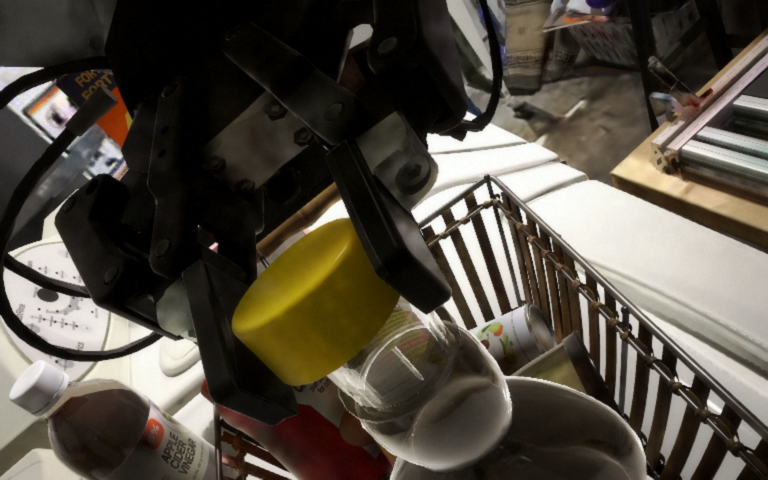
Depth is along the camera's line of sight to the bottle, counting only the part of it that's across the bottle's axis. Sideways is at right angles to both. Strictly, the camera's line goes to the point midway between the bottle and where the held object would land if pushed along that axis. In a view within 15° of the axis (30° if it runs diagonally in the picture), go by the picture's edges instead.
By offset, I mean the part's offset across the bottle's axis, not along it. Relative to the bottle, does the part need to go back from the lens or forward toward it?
Back from the lens, 6.3 mm.
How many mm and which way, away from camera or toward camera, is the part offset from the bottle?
6.3 mm toward the camera.
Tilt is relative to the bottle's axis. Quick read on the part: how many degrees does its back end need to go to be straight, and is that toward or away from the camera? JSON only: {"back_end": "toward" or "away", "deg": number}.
{"back_end": "toward", "deg": 13.7}
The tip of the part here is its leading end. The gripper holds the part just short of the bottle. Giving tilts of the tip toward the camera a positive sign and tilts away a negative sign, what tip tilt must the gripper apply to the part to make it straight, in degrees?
-13.7°
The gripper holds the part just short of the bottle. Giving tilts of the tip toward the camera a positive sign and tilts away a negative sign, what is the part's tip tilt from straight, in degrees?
+13.7°
